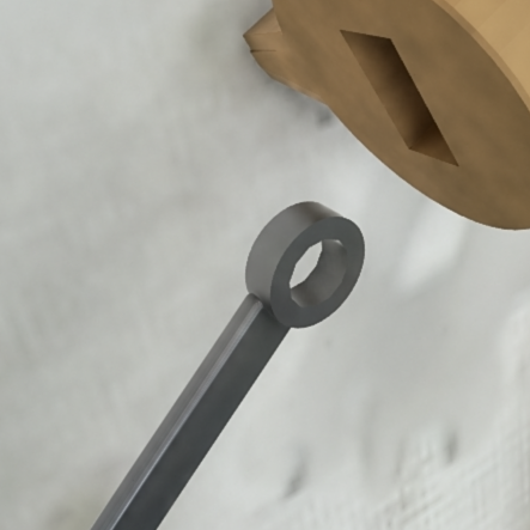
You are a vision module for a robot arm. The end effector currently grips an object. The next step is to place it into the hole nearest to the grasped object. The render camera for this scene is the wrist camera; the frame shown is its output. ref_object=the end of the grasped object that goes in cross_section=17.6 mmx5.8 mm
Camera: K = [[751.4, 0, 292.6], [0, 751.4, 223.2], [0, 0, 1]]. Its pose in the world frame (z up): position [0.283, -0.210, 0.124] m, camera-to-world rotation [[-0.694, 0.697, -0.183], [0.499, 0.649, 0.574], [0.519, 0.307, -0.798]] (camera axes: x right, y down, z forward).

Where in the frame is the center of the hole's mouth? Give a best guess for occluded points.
(400, 99)
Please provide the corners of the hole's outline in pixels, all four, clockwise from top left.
(338, 29), (390, 38), (459, 167), (408, 149)
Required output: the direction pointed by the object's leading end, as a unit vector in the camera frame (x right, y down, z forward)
[0.55, -0.84, 0.03]
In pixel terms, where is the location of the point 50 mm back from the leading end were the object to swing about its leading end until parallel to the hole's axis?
(83, 476)
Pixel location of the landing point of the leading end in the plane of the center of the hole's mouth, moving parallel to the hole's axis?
(412, 140)
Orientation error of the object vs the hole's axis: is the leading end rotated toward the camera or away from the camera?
toward
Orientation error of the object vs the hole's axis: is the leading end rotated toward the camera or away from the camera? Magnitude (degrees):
toward, 9°
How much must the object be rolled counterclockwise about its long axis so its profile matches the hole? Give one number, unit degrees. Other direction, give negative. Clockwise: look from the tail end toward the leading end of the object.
11
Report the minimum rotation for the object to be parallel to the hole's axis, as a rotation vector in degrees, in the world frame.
[0, 0, -14]
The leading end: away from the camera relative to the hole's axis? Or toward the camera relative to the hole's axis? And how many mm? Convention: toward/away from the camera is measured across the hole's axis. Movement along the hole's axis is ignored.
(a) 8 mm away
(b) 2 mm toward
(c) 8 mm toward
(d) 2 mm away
a
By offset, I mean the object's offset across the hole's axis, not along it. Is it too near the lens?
No
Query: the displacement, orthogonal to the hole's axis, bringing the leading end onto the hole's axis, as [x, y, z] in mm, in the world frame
[0.0, -8.9, 3.0]
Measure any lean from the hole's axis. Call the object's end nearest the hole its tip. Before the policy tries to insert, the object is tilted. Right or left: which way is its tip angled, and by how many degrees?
Left, 11 degrees
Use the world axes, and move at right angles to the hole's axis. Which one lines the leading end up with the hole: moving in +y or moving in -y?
-y
